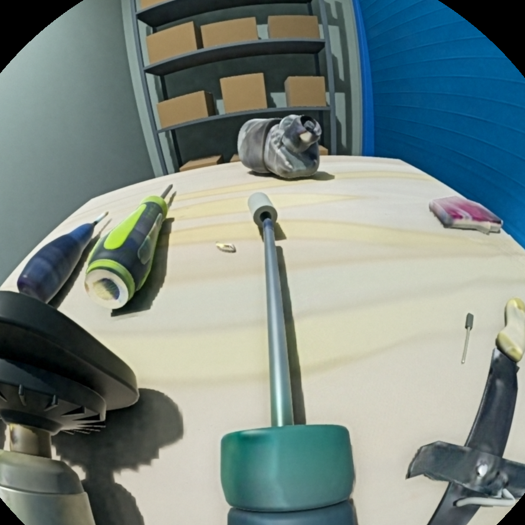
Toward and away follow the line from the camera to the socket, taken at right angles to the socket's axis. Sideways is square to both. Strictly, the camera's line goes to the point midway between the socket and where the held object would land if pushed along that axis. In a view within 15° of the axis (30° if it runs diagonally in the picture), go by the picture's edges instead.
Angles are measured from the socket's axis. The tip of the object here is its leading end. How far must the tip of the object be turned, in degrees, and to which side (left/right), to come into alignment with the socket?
9 degrees, left

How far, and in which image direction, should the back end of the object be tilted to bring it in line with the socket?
9° to the right
